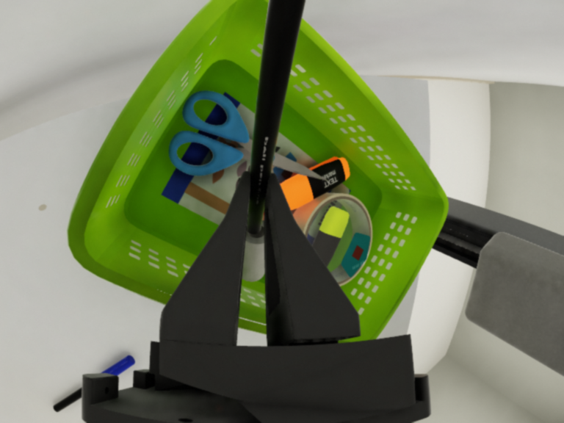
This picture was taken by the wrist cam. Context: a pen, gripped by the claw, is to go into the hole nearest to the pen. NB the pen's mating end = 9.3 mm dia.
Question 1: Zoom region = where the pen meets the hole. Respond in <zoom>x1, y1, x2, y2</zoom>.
<zoom>210, 160, 310, 260</zoom>
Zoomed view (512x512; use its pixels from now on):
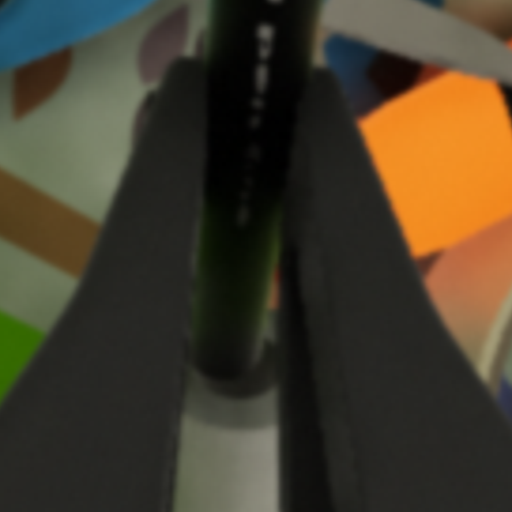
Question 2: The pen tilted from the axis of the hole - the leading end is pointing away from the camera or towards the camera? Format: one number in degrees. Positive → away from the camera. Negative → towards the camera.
15
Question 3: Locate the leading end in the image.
[221, 348]
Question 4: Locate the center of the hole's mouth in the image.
[236, 362]
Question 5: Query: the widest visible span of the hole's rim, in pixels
94 px
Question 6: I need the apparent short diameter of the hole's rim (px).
71 px
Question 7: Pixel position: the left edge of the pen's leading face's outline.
[182, 342]
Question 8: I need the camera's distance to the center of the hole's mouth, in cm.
16.5 cm
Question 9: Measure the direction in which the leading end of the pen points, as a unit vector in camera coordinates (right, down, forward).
[-0.15, 0.51, 0.85]
